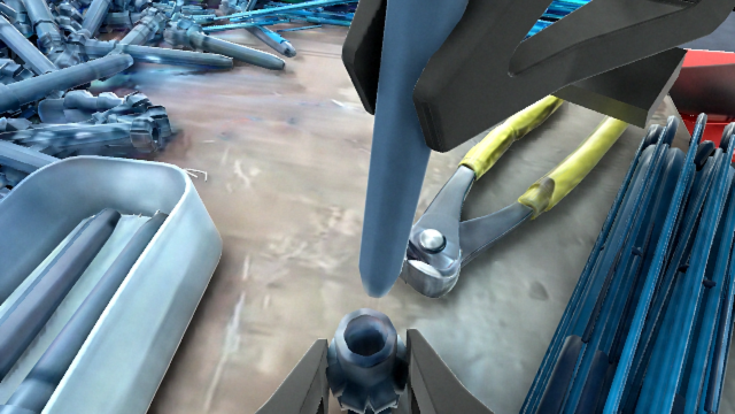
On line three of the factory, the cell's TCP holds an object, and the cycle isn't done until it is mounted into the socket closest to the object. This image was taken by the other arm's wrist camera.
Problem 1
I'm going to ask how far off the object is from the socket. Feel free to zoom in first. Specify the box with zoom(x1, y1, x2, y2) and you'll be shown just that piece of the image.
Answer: zoom(210, 170, 440, 400)
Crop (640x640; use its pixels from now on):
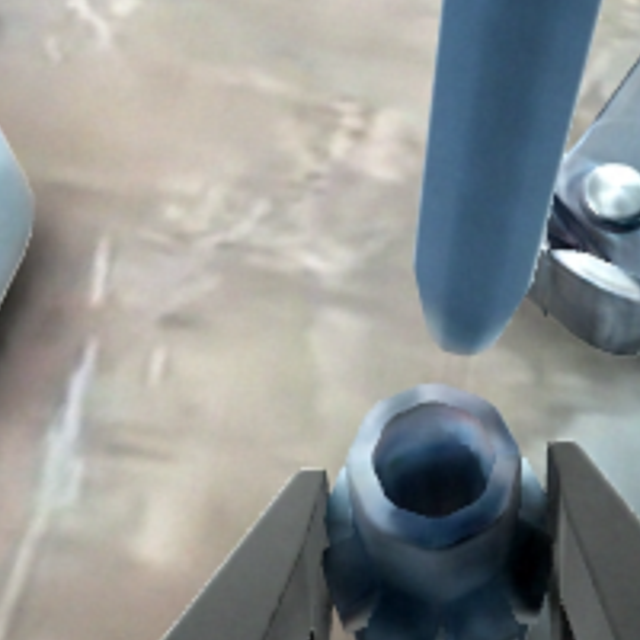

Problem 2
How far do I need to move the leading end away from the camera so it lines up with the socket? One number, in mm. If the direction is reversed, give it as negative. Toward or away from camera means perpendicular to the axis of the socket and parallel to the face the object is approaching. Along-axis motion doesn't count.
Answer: -10.3

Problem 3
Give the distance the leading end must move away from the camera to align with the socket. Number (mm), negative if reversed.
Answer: -10.3

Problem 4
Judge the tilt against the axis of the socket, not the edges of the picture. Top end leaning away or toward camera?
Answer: away

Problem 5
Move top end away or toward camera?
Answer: toward

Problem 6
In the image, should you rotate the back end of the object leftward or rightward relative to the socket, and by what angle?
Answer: Leftward, 5.9°

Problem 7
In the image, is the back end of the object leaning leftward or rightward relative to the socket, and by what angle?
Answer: Rightward, 5.9°
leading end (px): (463, 324)
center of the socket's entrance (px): (433, 457)
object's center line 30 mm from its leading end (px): (507, 74)
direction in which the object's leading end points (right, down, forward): [-0.09, 0.72, 0.68]
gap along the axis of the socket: 4.7 mm
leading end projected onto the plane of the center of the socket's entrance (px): (462, 351)
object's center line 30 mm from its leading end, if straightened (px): (464, 90)
